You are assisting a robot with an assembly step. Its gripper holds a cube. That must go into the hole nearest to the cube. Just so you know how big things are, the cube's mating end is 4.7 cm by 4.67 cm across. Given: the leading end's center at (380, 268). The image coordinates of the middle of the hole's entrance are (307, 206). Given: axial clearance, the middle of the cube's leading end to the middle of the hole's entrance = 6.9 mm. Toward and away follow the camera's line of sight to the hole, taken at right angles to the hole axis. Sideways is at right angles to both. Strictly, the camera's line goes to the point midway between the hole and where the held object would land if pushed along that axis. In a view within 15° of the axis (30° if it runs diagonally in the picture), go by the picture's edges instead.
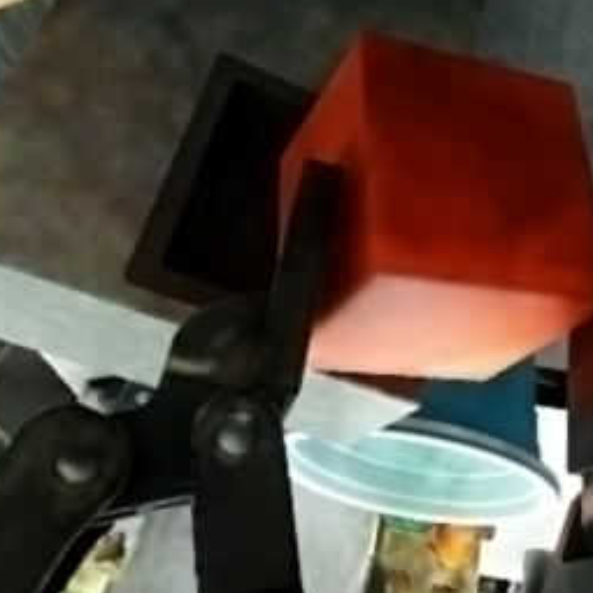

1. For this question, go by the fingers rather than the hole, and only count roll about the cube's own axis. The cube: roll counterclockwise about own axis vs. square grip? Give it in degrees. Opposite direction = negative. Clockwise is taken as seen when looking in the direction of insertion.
11
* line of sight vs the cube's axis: 34 deg
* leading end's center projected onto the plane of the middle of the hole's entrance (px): (367, 279)
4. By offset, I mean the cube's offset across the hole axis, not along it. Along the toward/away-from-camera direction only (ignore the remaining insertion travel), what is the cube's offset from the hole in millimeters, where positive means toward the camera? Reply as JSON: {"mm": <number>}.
{"mm": 2.9}
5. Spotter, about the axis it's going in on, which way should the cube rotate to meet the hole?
Clockwise
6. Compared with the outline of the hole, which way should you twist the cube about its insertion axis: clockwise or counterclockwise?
Twist it clockwise.
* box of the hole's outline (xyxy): [157, 77, 423, 348]
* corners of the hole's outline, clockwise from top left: (235, 77), (423, 160), (387, 348), (157, 265)
